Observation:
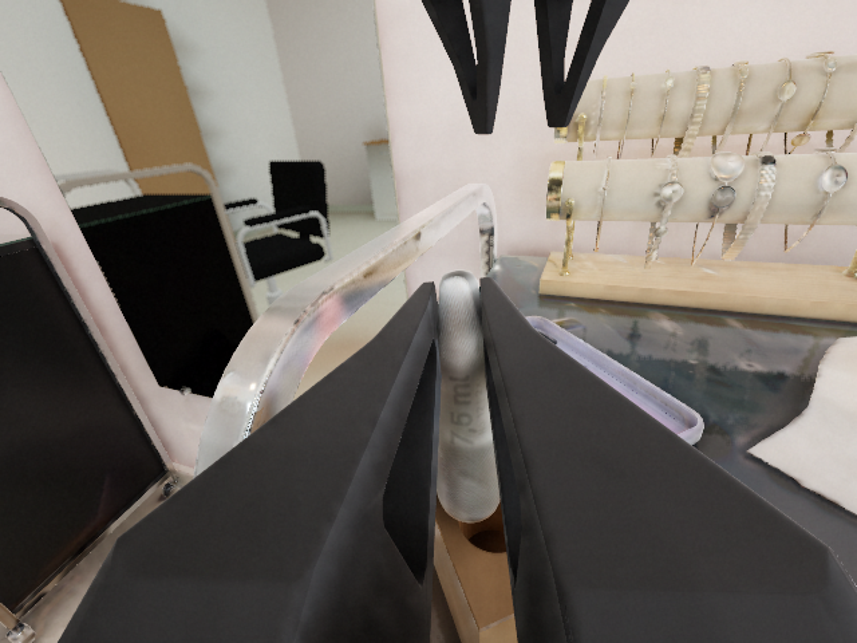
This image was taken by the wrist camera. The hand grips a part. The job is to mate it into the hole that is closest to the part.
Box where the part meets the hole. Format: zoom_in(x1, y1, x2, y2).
zoom_in(280, 233, 690, 643)
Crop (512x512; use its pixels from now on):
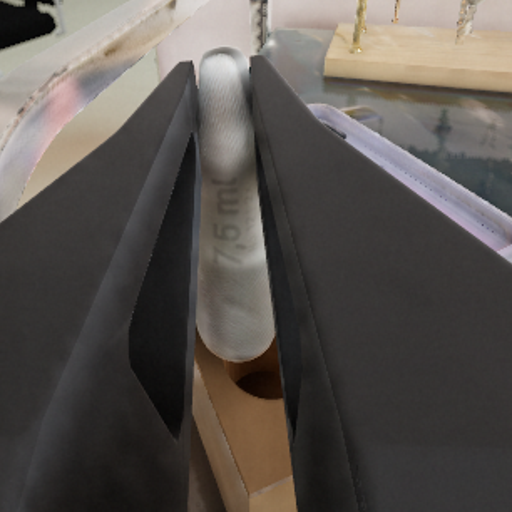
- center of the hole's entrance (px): [267, 355]
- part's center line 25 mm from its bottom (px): [233, 272]
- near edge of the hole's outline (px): [269, 399]
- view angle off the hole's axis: 35°
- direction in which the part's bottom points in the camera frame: [0.10, 0.82, 0.56]
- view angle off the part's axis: 31°
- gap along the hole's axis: 1 mm
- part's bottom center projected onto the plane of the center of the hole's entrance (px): [237, 331]
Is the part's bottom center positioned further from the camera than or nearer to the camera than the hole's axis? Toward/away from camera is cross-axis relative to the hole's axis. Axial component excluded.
further
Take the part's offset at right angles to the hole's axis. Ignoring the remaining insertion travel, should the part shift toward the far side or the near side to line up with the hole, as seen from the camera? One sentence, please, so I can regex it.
It should shift toward the near side.
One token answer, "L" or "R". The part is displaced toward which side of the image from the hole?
L
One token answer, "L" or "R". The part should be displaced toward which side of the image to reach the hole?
R
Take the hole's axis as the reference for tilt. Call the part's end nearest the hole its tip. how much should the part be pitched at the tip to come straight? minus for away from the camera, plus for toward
+7°
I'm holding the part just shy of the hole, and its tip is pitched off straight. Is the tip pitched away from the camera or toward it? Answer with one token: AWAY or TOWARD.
AWAY
